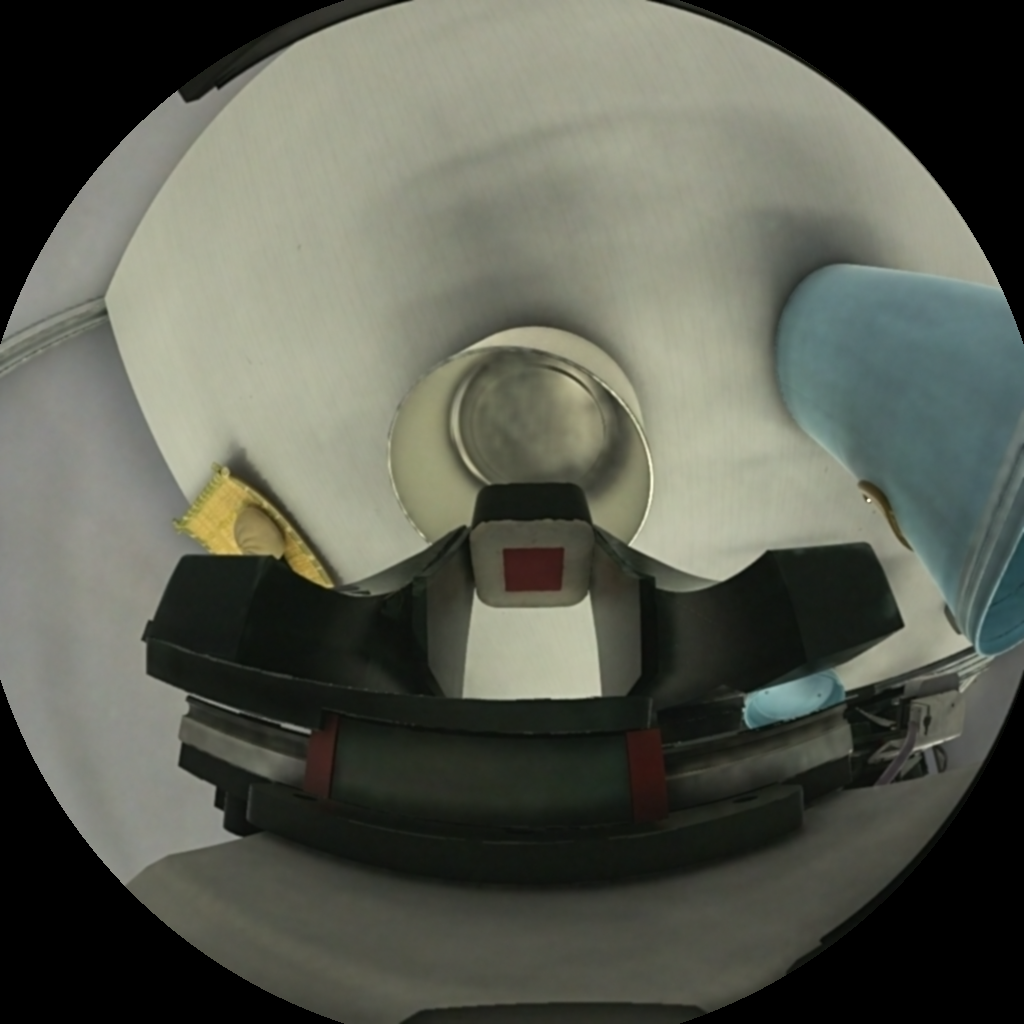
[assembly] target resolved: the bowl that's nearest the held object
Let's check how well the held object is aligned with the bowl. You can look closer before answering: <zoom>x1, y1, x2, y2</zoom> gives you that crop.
<zoom>370, 240, 860, 730</zoom>
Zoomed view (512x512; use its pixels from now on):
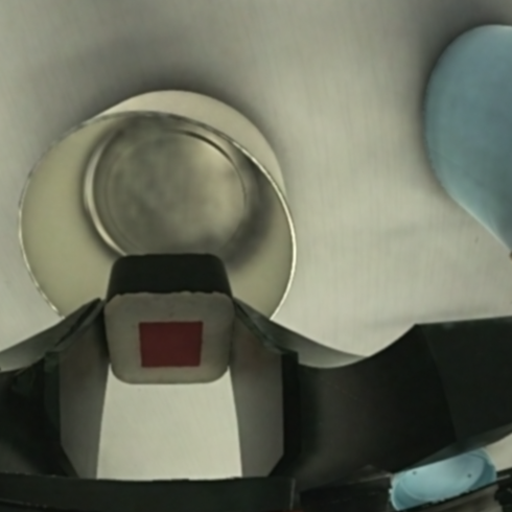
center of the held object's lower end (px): (168, 299)
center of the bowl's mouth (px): (147, 258)
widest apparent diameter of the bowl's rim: 278 px
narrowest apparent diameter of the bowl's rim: 236 px
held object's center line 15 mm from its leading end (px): (169, 325)
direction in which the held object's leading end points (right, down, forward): [0.02, -0.56, 0.83]
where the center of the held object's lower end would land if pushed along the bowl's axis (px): (172, 286)
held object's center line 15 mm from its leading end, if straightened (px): (160, 324)

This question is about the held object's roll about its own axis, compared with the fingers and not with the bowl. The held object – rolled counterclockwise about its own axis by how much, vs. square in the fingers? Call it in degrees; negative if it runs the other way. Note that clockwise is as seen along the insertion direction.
-1

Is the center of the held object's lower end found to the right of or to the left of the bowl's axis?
right

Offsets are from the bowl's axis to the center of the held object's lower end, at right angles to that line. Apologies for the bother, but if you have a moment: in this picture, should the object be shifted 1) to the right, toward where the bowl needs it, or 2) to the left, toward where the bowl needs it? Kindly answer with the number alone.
2

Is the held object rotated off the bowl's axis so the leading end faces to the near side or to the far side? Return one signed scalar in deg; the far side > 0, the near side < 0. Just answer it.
+4

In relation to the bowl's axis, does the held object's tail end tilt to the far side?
no

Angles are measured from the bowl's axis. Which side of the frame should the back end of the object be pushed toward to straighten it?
Left

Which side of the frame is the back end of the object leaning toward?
Right

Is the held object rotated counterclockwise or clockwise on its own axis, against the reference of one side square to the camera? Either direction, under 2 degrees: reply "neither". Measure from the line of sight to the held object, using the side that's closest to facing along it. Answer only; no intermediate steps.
neither

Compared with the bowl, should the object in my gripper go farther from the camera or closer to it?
It should go closer to the camera.

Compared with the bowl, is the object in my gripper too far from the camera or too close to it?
It's too far from the camera.
